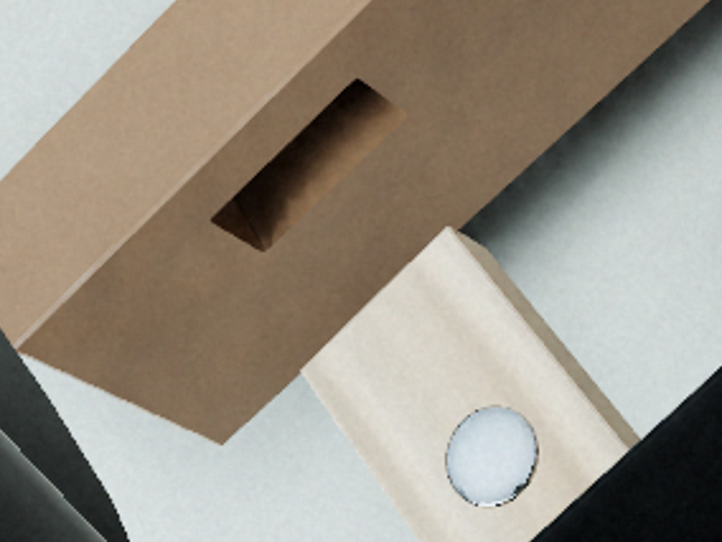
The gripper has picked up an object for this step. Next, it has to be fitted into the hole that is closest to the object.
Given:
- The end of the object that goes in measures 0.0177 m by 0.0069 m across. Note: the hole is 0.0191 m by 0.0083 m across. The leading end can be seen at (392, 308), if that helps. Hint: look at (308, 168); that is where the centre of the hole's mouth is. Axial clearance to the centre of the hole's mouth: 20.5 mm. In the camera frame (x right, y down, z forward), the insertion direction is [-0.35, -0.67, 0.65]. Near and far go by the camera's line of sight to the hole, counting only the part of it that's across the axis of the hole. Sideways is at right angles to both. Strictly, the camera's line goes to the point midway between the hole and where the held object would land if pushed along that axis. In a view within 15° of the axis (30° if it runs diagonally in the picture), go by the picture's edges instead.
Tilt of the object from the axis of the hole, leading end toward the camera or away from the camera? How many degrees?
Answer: Toward, 7 deg
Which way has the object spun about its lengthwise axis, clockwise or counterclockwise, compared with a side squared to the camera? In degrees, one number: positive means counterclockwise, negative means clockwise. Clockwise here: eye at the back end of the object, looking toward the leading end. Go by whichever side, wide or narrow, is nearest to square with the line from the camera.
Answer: +14
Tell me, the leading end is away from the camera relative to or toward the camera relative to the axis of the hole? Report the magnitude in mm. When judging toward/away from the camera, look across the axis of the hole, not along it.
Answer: Toward, 2.0 mm
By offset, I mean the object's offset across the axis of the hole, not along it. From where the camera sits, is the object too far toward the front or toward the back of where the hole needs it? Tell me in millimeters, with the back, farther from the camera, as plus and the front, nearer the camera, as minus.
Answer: -2.0 mm
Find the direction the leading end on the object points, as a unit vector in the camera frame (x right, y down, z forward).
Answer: [-0.47, -0.68, 0.56]
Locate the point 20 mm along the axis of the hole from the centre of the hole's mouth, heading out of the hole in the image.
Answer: (398, 316)
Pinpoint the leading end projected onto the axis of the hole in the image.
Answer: (400, 319)
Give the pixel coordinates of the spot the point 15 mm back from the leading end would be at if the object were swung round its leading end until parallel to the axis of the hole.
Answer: (470, 437)
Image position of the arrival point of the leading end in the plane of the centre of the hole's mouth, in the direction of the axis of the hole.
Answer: (299, 156)
